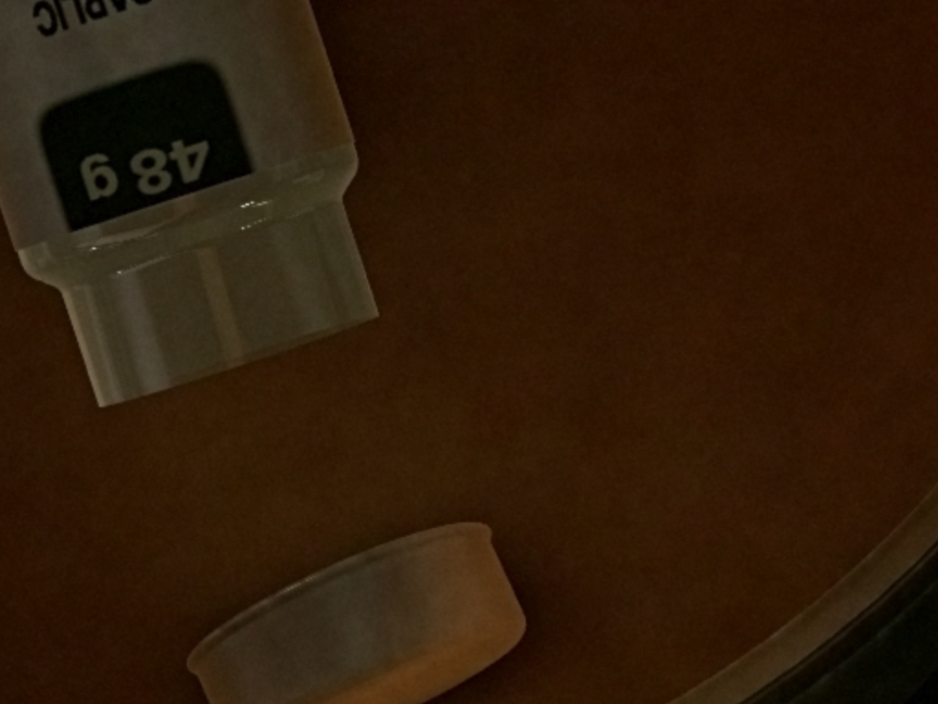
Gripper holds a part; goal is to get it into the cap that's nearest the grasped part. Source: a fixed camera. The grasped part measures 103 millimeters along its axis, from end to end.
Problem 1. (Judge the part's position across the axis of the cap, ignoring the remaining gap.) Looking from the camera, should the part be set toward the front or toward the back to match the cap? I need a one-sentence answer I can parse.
It should be set toward the back.
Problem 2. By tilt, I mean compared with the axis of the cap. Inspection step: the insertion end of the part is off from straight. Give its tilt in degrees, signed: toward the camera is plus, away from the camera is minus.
-15°
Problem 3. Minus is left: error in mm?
1 mm
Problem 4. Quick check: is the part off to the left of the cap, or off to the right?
It's off to the right.
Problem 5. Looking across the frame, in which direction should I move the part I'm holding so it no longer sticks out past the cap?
To the left.
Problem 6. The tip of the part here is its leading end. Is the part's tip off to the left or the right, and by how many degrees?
The left, 6°
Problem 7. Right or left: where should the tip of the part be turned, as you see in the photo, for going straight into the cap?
right
